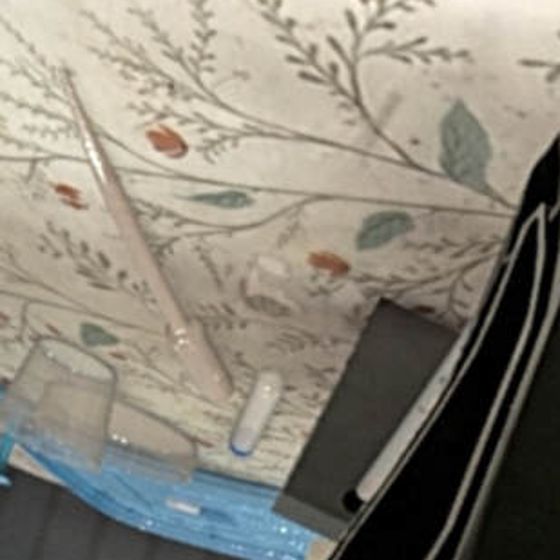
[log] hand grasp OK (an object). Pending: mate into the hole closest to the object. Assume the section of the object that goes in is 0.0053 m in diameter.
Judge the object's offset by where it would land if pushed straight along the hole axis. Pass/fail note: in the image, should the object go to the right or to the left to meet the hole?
To the left
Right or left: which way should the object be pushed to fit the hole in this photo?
It should be pushed to the left.
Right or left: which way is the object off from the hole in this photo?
It's off to the right.
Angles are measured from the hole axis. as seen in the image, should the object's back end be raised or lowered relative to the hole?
it should be lowered.
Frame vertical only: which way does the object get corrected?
Toward the bottom
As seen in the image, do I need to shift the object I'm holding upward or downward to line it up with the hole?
downward
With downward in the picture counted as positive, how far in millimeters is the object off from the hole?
-2.6 mm
